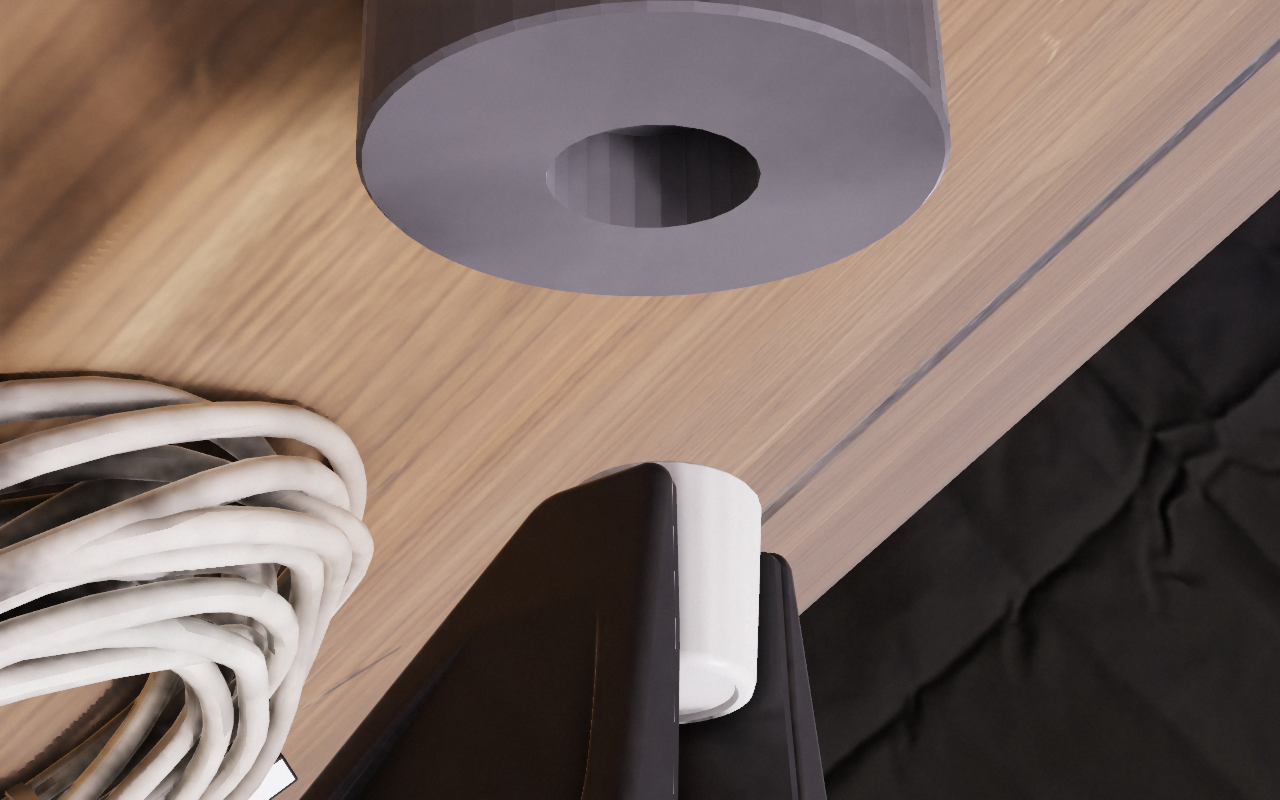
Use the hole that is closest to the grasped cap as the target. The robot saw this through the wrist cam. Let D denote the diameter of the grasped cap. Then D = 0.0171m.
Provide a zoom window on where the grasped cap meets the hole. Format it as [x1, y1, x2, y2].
[320, 0, 900, 580]
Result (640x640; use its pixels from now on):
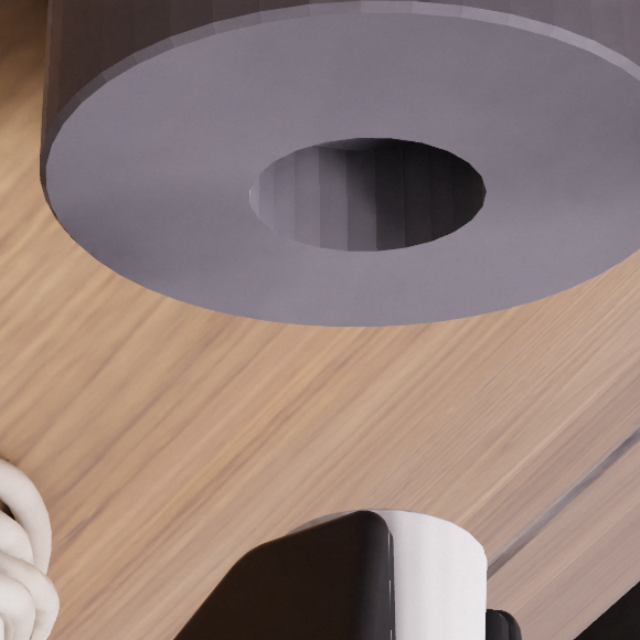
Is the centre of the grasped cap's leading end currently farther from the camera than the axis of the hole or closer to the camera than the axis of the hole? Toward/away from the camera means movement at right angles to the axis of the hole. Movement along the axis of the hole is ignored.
farther
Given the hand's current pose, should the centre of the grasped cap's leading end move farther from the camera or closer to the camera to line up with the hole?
closer
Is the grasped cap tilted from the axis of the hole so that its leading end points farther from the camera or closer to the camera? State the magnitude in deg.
farther, 12.8°
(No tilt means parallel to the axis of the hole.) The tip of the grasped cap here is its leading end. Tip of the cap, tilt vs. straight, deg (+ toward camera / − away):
-12.8°
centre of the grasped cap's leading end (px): (376,560)
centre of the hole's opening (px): (367,198)
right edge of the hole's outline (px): (486,195)
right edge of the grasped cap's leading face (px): (486,558)
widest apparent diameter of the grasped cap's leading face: 219 px
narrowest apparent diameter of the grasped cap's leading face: 105 px
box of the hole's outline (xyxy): [249, 137, 486, 251]
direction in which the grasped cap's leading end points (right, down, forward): [-0.01, -0.84, 0.54]
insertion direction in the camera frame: [-0.02, -0.94, 0.34]
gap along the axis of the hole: 31 mm
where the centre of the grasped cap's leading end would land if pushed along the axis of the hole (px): (368,207)
